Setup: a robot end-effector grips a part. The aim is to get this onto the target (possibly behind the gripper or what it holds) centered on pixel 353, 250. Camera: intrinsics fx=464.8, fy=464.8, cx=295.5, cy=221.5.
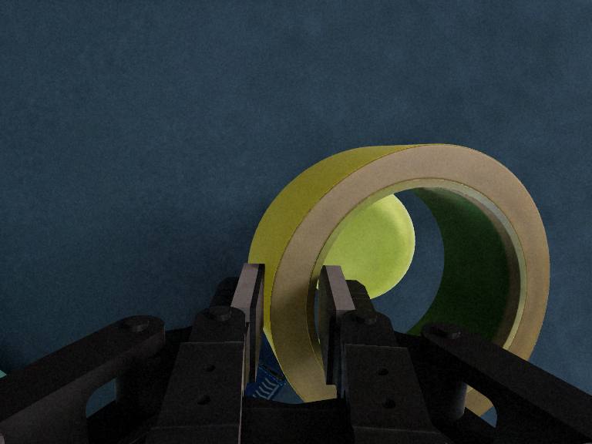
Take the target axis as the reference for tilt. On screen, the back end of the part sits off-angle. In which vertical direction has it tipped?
Down

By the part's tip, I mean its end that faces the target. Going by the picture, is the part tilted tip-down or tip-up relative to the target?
tip-up

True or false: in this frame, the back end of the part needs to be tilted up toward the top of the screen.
True

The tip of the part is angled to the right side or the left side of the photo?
It is angled to the left side.

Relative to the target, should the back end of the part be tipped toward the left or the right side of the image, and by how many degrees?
Toward the left side, 20 degrees

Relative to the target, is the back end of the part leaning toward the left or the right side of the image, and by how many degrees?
Toward the right side, 20 degrees

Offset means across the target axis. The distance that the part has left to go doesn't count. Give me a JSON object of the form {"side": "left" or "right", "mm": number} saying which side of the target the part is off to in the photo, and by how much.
{"side": "right", "mm": 5}

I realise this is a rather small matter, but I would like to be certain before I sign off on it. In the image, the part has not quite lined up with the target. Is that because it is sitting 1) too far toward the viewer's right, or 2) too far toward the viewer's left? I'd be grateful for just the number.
1

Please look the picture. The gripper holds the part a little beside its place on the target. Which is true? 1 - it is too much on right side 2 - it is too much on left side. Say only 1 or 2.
1

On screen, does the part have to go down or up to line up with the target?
Up
